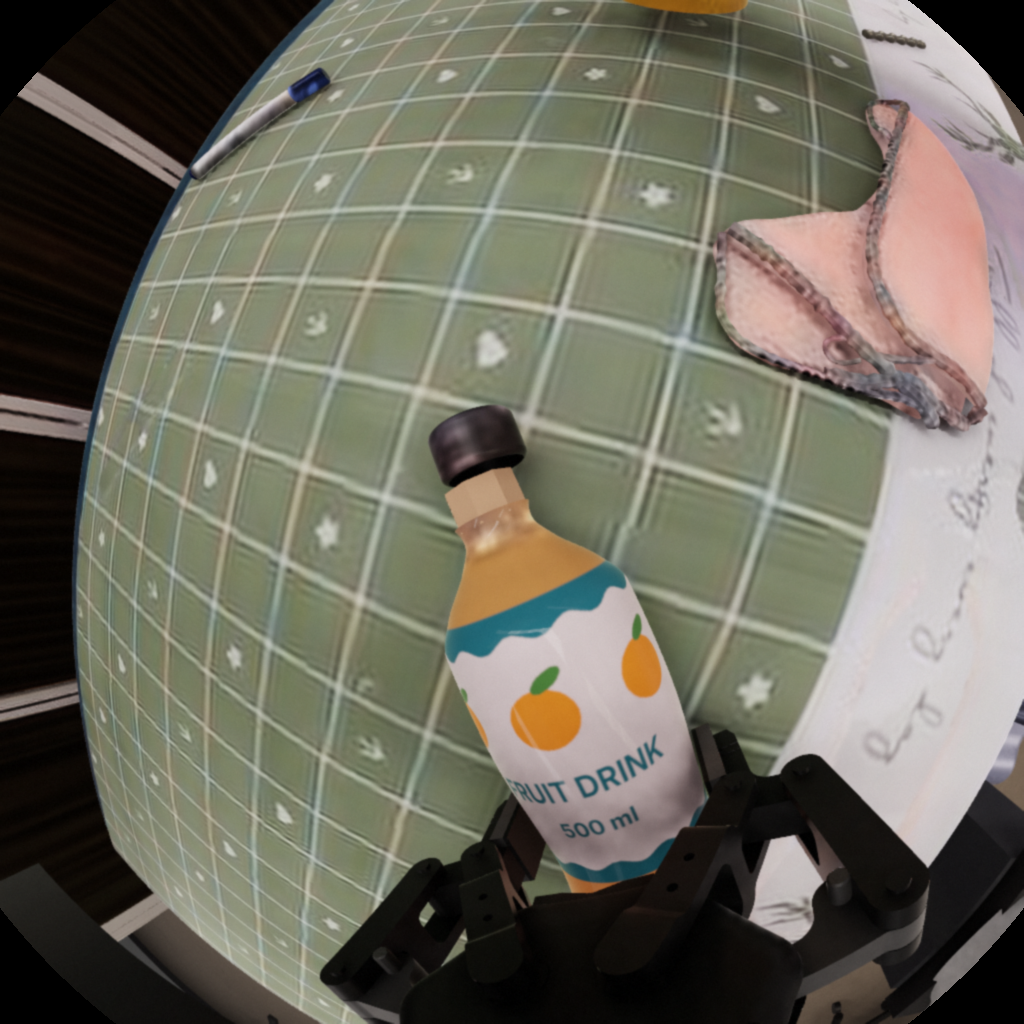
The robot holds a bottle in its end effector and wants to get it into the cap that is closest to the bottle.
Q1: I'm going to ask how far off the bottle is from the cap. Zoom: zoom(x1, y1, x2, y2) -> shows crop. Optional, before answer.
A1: zoom(320, 410, 620, 710)
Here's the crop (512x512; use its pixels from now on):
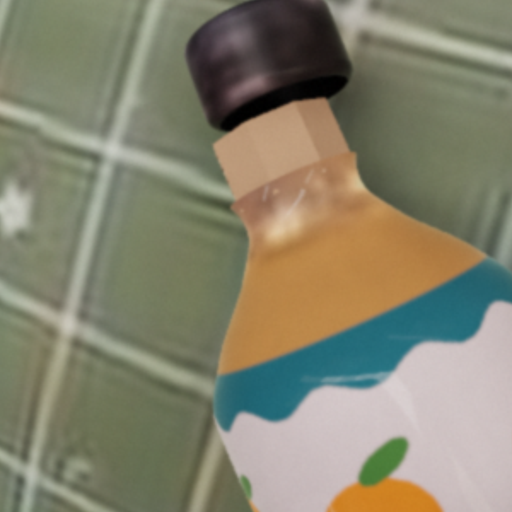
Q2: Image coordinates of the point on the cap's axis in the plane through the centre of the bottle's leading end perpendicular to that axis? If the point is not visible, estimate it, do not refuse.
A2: (289, 116)
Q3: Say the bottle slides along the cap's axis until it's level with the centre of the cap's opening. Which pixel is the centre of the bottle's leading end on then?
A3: (264, 113)
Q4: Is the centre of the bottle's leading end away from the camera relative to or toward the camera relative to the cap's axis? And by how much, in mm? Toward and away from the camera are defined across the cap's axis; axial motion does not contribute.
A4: Away, 2 mm
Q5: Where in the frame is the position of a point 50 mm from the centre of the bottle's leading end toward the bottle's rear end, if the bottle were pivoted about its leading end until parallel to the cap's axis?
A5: (362, 370)
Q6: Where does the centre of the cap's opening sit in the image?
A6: (284, 103)
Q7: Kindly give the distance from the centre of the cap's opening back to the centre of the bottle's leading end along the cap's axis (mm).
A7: 3 mm
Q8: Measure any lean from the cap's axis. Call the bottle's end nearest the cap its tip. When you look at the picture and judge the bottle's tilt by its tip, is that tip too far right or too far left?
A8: The tip is too far left.
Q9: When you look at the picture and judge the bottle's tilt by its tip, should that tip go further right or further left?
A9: The tip should go further right.
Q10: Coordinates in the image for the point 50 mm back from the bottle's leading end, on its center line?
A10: (374, 366)
